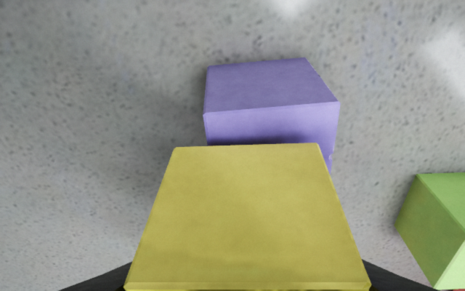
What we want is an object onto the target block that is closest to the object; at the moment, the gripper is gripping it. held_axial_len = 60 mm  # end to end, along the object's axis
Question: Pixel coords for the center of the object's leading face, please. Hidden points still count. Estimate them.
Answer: (247, 195)

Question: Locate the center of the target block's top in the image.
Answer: (271, 158)

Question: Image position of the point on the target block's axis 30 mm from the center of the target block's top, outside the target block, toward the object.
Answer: (284, 208)

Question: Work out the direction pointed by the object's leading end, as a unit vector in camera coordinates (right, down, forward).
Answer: [0.04, -0.54, 0.84]

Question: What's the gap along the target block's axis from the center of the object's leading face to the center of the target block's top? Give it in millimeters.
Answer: 9 mm

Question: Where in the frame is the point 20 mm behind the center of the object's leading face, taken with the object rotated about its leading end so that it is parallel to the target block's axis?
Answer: (251, 232)

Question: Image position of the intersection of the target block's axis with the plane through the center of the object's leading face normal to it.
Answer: (275, 170)

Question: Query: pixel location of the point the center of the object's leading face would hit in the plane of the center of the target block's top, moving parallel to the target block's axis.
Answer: (245, 182)

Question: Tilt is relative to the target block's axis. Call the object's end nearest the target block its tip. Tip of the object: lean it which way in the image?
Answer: Left

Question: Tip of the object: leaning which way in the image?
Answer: Right

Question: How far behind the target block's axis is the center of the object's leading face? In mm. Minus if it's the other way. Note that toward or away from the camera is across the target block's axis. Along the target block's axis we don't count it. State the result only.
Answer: 12

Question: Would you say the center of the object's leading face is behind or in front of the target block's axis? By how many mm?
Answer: behind, 12 mm

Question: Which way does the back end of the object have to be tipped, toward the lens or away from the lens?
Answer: Away from the lens

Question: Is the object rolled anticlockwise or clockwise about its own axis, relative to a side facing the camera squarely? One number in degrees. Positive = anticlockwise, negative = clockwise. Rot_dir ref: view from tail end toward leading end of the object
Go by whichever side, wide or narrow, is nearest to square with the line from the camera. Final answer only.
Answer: 2
